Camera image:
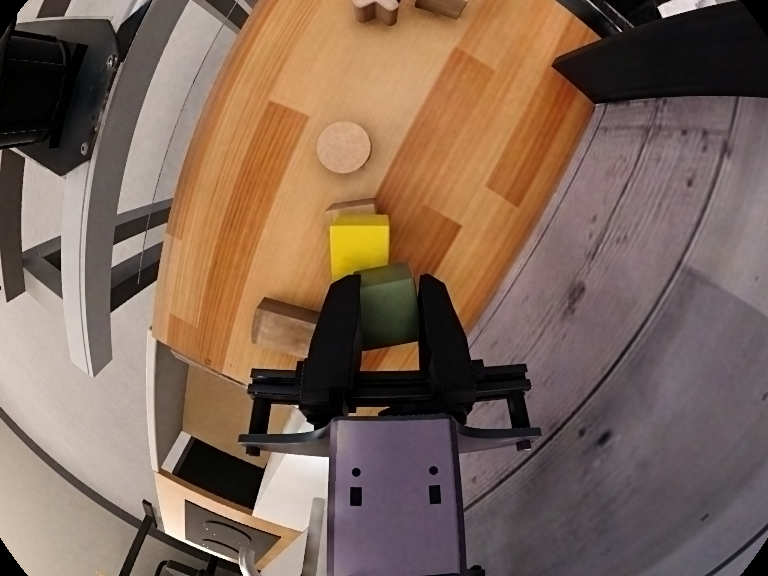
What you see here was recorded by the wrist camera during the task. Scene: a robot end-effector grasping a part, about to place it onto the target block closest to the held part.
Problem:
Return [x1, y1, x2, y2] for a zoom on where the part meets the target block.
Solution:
[290, 200, 470, 380]
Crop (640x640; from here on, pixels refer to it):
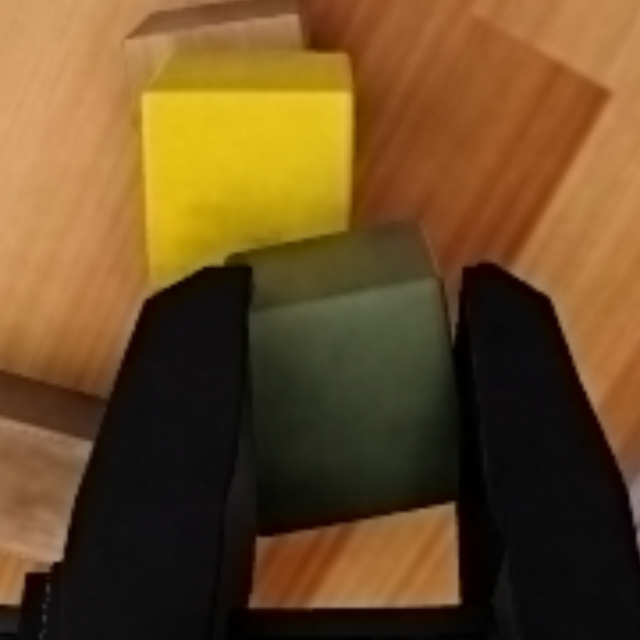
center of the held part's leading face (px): [341, 332]

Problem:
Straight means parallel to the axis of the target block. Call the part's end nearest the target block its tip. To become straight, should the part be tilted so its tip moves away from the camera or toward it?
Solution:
It should be tilted so its tip moves toward the camera.

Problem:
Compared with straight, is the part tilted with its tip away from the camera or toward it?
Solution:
It's tilted with its tip away from the camera.
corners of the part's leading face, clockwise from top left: [221, 251], [421, 214], [454, 409], [265, 443]

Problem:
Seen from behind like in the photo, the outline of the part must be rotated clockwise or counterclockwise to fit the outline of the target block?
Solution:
clockwise

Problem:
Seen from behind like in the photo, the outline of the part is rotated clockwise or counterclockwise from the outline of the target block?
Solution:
counterclockwise
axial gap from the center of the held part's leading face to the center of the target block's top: 4 mm

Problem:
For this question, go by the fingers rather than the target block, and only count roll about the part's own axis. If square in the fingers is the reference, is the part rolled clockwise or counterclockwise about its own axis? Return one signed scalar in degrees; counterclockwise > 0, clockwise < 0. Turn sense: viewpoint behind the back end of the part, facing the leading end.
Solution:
10

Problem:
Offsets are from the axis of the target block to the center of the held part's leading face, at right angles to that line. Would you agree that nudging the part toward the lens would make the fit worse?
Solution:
No
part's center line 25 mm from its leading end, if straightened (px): [344, 422]
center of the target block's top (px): [247, 194]
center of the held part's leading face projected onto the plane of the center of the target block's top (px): [340, 322]
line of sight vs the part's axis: 20 degrees
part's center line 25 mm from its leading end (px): [344, 408]
